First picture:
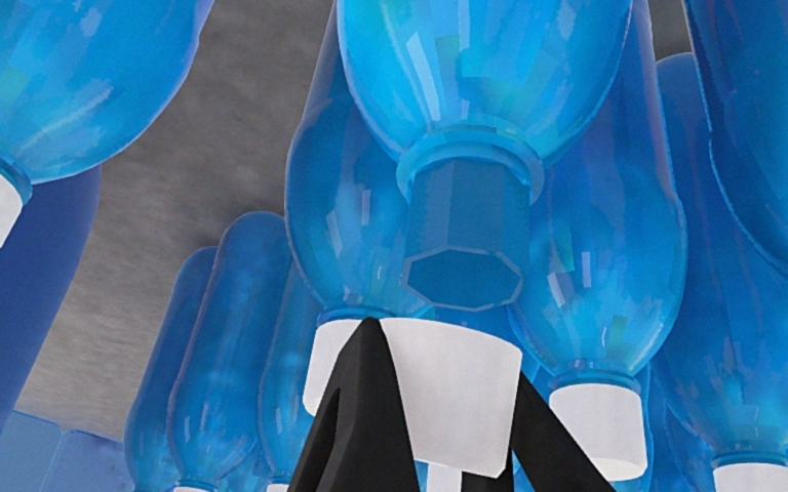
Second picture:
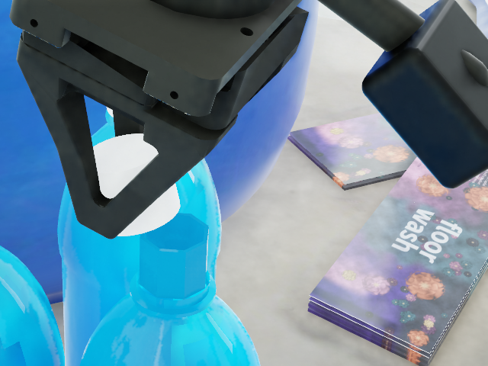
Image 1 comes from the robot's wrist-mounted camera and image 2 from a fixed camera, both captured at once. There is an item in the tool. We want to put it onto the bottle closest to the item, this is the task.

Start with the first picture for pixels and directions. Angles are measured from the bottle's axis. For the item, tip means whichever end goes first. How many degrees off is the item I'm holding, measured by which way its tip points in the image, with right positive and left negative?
6.7°
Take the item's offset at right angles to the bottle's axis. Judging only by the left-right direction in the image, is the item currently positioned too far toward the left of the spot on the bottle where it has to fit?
Yes
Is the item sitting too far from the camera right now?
Yes
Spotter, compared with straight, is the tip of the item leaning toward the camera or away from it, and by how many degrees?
Toward the camera, 13.3°
